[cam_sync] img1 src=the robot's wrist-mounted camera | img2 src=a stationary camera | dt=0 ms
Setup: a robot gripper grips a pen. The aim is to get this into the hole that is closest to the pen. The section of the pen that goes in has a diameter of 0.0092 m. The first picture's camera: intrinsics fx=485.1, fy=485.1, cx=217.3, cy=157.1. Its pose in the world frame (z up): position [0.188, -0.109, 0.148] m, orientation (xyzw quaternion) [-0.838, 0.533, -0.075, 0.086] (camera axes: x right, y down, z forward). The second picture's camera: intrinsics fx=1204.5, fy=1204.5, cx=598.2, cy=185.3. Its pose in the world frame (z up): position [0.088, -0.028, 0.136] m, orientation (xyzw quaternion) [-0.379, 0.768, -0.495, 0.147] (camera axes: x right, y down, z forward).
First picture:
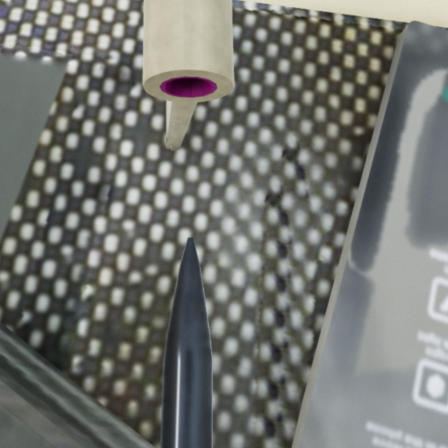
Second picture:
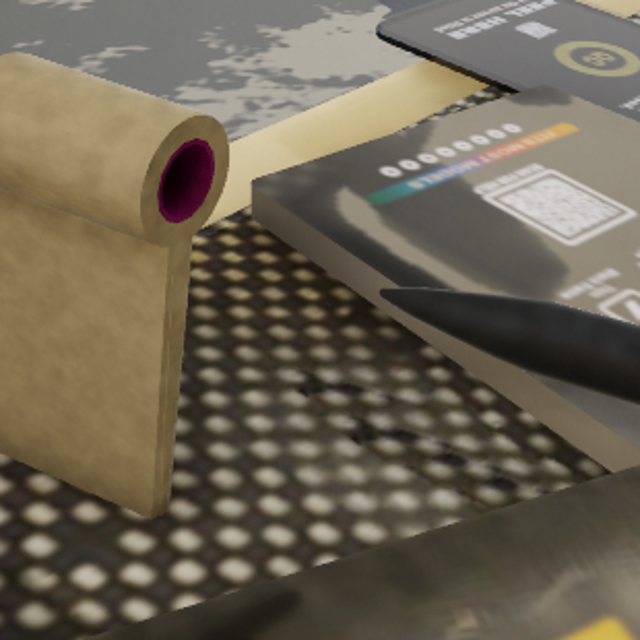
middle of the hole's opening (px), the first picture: (188, 87)
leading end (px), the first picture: (190, 238)
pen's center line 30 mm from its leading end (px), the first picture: (187, 403)
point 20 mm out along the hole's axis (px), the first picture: (189, 185)
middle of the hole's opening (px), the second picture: (187, 181)
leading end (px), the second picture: (381, 292)
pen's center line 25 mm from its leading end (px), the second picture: (561, 342)
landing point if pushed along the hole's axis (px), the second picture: (187, 222)
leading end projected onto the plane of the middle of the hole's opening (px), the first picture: (189, 98)

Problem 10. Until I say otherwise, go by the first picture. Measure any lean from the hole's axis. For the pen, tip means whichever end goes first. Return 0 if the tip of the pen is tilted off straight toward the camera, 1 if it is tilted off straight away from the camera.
1

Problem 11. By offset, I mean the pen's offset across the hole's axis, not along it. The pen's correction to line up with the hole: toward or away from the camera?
Toward

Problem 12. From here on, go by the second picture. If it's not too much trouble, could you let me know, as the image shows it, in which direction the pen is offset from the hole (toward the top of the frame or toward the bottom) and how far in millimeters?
Toward the bottom of the frame, 5.0 mm

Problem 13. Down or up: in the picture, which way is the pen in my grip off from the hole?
down
